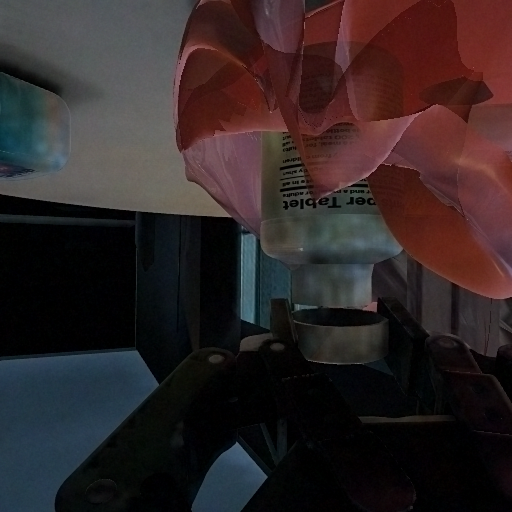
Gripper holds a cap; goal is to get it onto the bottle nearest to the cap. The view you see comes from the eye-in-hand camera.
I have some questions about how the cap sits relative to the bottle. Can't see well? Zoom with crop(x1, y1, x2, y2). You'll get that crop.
crop(220, 270, 380, 430)
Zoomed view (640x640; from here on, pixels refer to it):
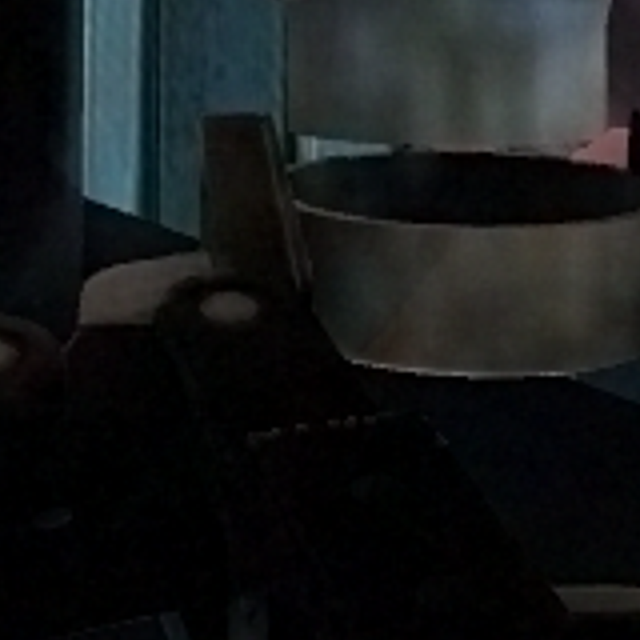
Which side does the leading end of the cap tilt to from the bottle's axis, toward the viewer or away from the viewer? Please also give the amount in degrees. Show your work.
Leading end at (462, 185)
10 mm back along its center line: (462, 287)
If it were straight, that would be at (463, 288)
The difference has a component of 1.3 px away from the viewer
At about 1.94 px/mm, that's 1.3 / 1.94 = 0.7 mm
Its tail end leans asin(0.7 / 10) = 4° that way, so its leading end points toward the viewer
Final answer: Toward, 4 degrees
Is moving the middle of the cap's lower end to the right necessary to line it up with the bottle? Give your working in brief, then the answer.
Leading end at (462, 185), bottle at (444, 130)
Gap along the axis ≈ 5.0 mm
Pushed straight on, it lands at (462, 133)
Its miss has a component of 17.9 px to the right
Scale that way ≈ 10.4 px/mm
Offset = 17.9 / 10.4 = 1.7 mm
Final answer: No
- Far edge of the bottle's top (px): (445, 116)
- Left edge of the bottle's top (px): (286, 127)
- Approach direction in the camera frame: [0.00, -1.00, 0.02]
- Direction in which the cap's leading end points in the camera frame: [-0.01, -1.00, -0.05]
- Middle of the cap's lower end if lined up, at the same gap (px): (444, 181)
